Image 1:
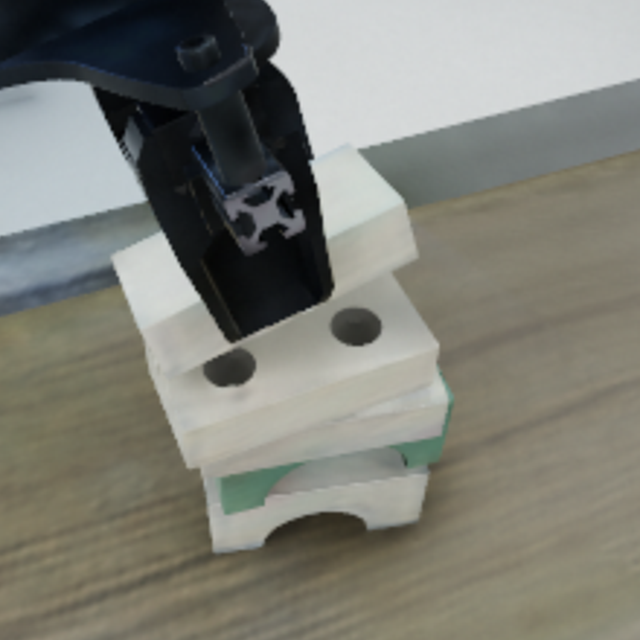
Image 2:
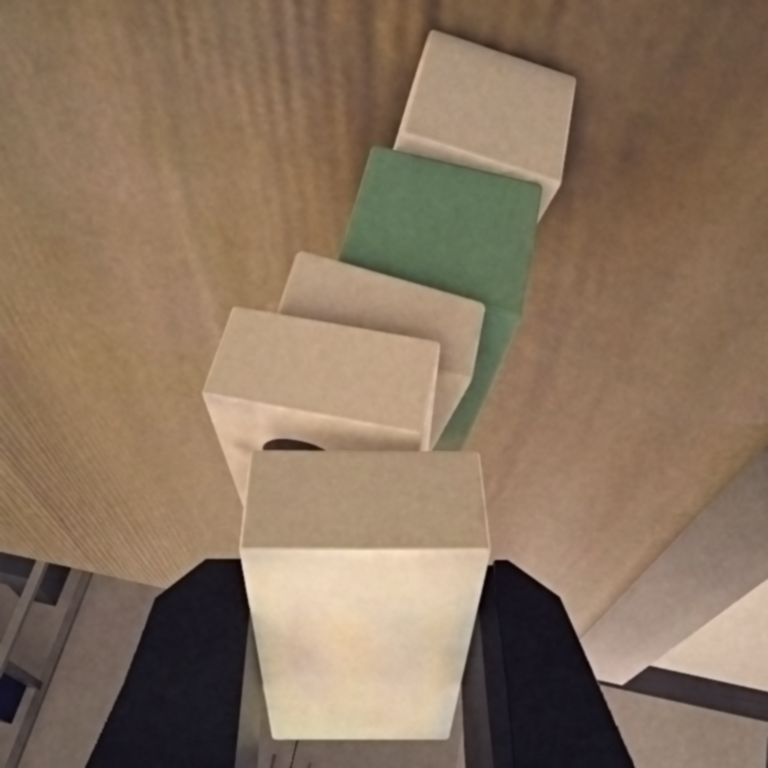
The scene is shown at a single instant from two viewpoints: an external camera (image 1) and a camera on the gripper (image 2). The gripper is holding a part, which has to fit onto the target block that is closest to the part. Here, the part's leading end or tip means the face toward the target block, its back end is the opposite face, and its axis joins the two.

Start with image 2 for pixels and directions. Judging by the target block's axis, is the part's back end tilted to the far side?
No
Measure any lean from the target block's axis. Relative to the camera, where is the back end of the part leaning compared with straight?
Toward the camera
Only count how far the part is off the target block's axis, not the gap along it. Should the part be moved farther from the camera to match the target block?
Yes
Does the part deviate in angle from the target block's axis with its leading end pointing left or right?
Left
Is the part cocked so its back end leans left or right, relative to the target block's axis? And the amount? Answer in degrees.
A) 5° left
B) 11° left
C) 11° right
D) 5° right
C
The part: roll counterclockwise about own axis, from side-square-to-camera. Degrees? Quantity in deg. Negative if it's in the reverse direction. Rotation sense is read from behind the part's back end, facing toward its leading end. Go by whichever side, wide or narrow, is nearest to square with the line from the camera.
-1
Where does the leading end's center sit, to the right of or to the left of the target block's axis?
Right
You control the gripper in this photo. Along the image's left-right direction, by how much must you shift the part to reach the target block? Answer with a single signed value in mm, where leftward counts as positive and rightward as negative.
+9 mm
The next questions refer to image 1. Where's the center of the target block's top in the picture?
(289, 337)
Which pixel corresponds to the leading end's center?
(272, 282)
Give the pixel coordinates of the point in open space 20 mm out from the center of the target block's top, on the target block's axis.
(289, 274)
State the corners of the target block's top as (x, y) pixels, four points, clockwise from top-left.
(139, 329), (381, 256), (444, 346), (181, 433)
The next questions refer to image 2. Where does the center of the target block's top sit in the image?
(322, 502)
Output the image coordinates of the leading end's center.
(362, 568)
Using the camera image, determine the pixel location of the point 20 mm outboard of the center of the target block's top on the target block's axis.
(289, 625)
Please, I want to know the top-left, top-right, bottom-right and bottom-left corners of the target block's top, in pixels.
(197, 391), (423, 434), (410, 579), (254, 547)
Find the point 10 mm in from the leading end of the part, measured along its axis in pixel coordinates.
(362, 629)
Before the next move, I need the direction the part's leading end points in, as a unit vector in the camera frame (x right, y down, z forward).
[-0.02, -0.73, 0.68]
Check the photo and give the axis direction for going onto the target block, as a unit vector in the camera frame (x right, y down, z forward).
[0.21, -0.84, 0.49]
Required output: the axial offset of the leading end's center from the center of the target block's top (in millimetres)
9 mm
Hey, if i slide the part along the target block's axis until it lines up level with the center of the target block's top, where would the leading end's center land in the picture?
(375, 511)
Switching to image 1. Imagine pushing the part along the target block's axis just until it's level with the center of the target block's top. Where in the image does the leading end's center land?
(272, 311)
